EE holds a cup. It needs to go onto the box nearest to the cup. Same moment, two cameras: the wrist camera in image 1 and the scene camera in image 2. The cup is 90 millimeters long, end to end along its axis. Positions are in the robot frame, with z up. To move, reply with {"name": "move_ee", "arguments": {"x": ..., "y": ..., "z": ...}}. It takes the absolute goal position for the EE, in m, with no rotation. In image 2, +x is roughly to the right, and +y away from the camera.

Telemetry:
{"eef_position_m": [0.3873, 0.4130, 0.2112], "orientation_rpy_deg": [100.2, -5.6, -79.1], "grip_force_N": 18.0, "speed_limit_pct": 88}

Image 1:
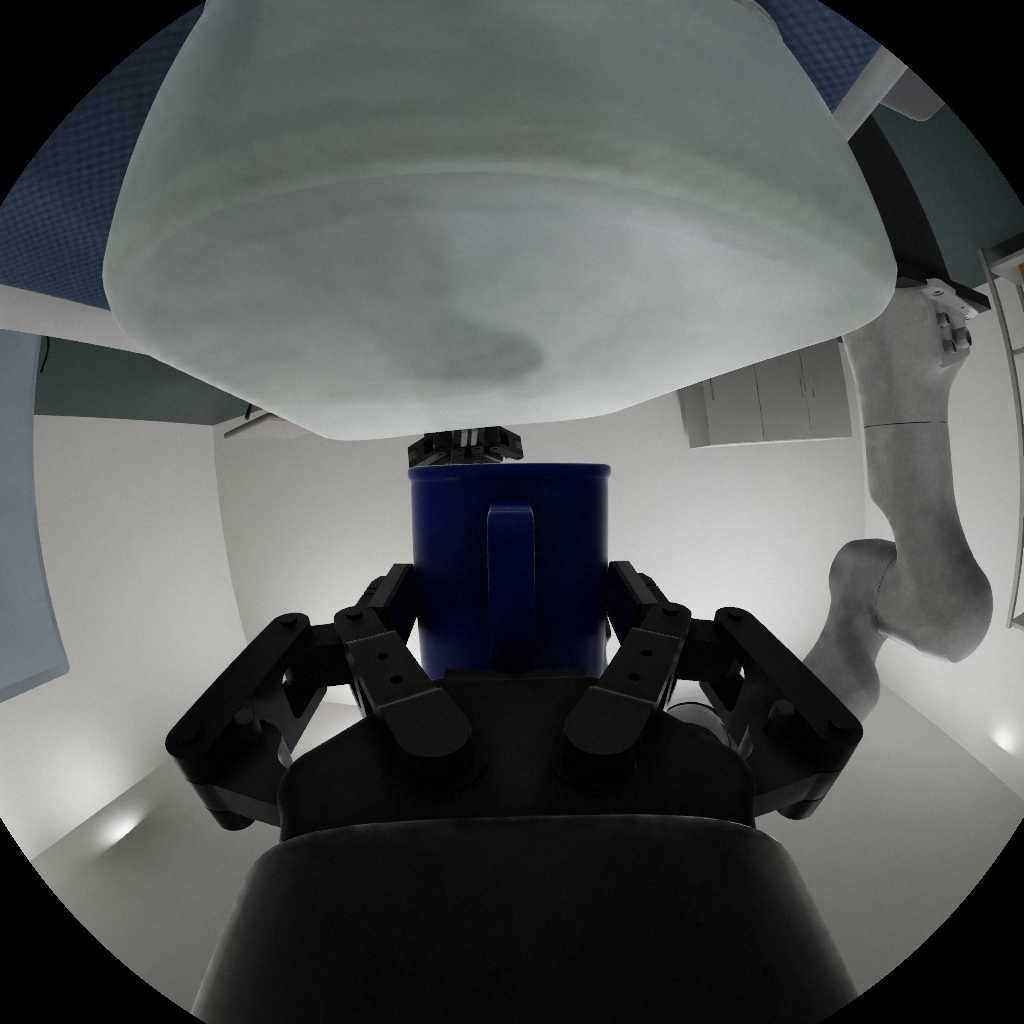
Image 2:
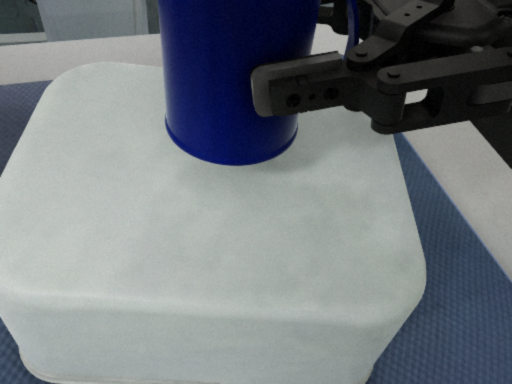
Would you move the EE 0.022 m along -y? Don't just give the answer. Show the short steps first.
Now at [0.3873, 0.4130, 0.2112]
Move by [0.0000, -0.0220, 0.0000]
x: 0.3873 + 0.0000 = 0.3873
y: 0.4130 - 0.0220 = 0.3910
z: 0.2112 + 0.0000 = 0.2112
Final answer: {"name": "move_ee", "arguments": {"x": 0.3873, "y": 0.3910, "z": 0.2112}}
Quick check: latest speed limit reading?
88%
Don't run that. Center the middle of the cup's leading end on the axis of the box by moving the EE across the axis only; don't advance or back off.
{"name": "move_ee", "arguments": {"x": 0.3802, "y": 0.4103, "z": 0.2112}}
